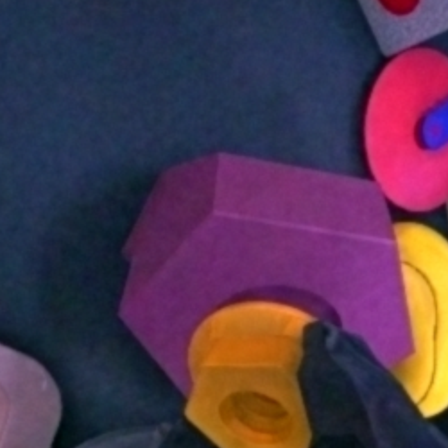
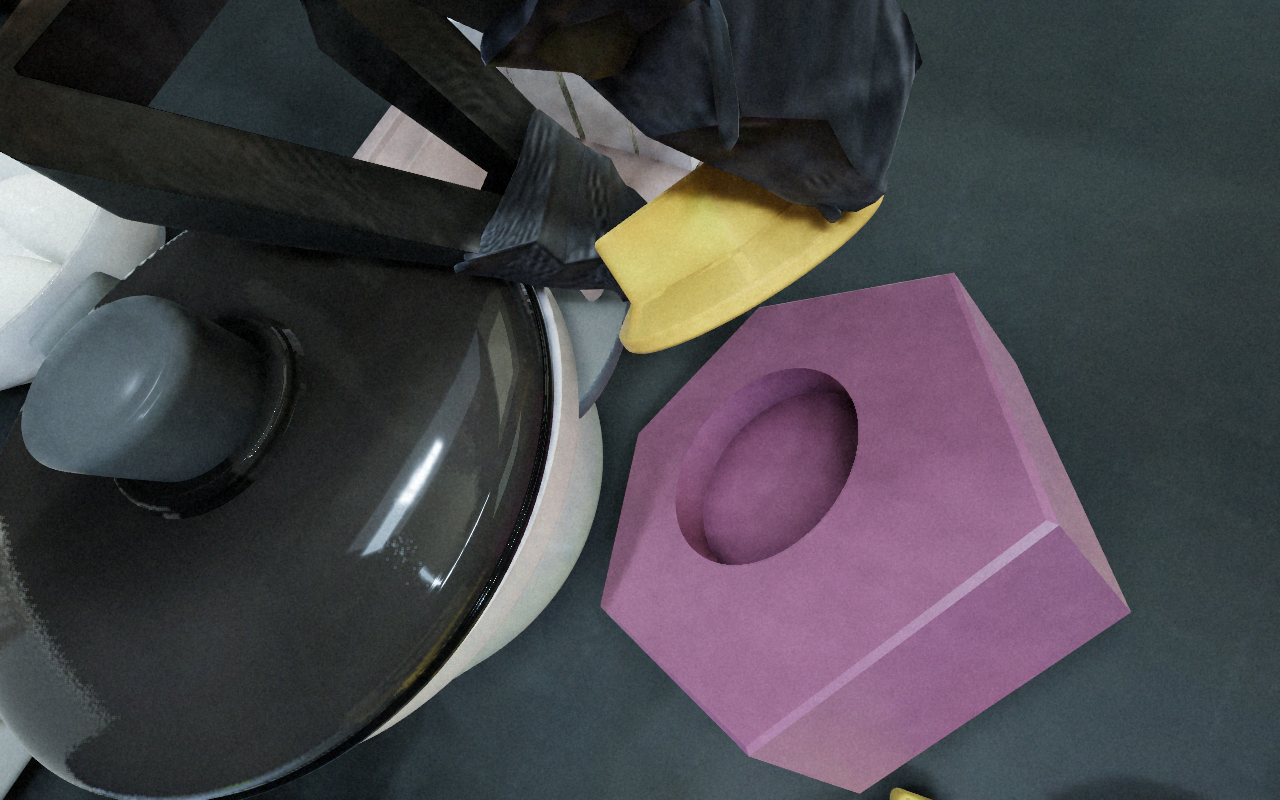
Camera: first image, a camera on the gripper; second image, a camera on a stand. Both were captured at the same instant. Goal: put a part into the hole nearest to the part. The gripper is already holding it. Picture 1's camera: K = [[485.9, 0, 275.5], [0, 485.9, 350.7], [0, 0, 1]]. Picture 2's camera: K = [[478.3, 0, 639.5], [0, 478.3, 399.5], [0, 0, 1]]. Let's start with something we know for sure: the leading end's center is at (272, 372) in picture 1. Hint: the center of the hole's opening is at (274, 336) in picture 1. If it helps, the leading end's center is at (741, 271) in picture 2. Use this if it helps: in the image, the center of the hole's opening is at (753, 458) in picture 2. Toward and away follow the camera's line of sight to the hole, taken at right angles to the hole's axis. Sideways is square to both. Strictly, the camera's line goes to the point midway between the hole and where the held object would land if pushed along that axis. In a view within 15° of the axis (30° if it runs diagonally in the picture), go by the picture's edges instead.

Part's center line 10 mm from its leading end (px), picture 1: (259, 408)
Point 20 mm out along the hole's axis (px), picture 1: (275, 397)
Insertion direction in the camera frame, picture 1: [-0.02, -0.76, 0.65]
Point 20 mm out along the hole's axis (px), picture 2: (670, 393)
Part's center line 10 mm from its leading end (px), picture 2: (699, 199)
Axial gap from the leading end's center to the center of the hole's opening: 27.5 mm
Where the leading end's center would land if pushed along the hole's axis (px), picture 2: (858, 391)
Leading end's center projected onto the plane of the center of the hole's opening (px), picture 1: (270, 281)
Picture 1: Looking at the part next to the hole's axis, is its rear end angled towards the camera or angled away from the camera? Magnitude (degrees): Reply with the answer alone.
Towards, 11 degrees
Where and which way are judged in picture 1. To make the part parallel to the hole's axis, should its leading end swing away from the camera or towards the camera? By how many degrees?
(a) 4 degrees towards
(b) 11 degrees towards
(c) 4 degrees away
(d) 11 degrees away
b
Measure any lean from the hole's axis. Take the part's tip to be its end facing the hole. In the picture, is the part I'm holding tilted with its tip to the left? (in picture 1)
No
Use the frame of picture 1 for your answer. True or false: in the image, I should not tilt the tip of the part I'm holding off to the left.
False
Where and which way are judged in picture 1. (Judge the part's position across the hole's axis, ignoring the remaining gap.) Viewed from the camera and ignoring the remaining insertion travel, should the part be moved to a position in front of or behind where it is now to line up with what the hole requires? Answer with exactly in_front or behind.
behind
